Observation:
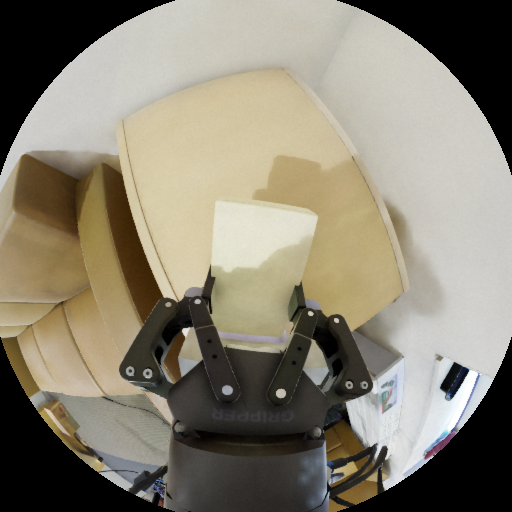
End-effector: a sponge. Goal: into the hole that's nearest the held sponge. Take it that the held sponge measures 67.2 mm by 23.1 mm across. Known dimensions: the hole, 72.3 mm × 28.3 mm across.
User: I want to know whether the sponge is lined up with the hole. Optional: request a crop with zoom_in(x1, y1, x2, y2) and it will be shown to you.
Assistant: zoom_in(140, 140, 380, 380)
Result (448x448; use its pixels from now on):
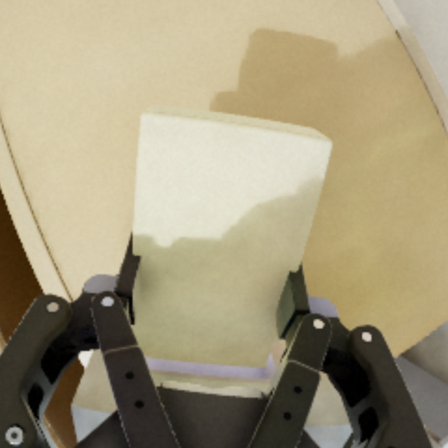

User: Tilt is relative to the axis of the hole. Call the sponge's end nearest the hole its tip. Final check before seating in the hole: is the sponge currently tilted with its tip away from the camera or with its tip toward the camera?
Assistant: It is tilted with its tip 7.6° away from the camera.

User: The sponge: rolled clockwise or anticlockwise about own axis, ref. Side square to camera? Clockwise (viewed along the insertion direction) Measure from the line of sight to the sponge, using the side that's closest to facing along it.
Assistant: anticlockwise

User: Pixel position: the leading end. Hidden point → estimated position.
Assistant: (199,348)

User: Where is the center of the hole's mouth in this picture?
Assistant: (206,357)

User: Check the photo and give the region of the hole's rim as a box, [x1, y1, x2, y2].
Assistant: [133, 333, 278, 379]

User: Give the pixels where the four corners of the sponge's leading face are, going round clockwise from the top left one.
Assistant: (138,325), (260,338), (265,369), (131,356)

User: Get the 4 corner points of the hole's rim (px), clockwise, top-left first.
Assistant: (142,333), (269,345), (278,379), (133,366)

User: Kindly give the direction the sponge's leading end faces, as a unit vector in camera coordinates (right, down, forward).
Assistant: [-0.14, 0.90, 0.41]

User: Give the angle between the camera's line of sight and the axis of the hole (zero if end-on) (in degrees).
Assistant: 49.9 deg

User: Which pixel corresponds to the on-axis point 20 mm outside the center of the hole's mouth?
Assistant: (212,327)

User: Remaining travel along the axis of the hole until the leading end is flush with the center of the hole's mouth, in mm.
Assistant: 5.5 mm

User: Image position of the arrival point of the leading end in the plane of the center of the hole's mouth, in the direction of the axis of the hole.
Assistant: (198,356)
